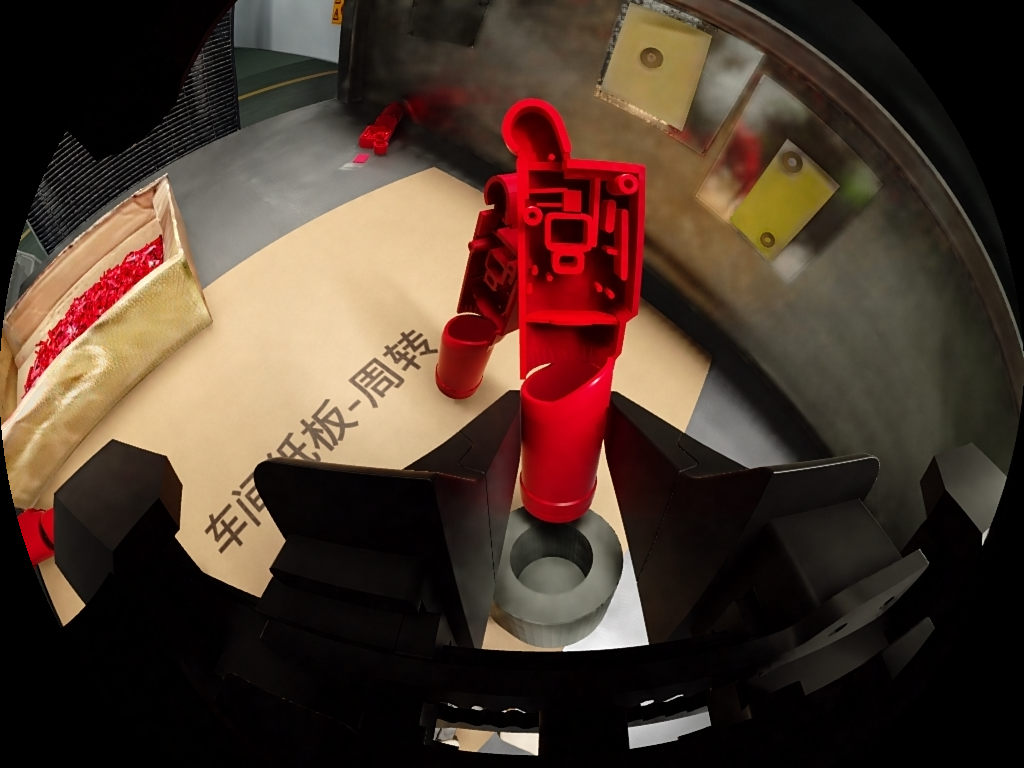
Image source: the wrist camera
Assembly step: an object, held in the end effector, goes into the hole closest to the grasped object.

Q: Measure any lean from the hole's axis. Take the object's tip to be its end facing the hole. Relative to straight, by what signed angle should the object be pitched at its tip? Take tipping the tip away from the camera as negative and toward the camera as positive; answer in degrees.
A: -6°
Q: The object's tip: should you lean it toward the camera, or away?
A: away
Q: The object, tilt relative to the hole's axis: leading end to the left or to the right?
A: left
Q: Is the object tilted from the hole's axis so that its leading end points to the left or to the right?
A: left
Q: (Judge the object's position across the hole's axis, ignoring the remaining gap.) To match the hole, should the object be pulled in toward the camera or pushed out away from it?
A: Pulled in
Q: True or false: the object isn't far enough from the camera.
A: False
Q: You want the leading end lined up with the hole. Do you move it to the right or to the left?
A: left
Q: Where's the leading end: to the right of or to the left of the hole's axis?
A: right
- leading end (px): [556, 495]
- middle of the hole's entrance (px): [551, 556]
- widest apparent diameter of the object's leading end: 72 px
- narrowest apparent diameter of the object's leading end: 52 px
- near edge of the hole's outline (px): [550, 594]
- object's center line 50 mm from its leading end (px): [566, 372]
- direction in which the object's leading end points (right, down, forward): [0.02, 0.87, 0.49]
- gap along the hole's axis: 11 mm
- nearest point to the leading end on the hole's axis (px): [551, 542]
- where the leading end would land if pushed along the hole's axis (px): [556, 512]
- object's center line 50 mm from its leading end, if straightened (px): [555, 382]
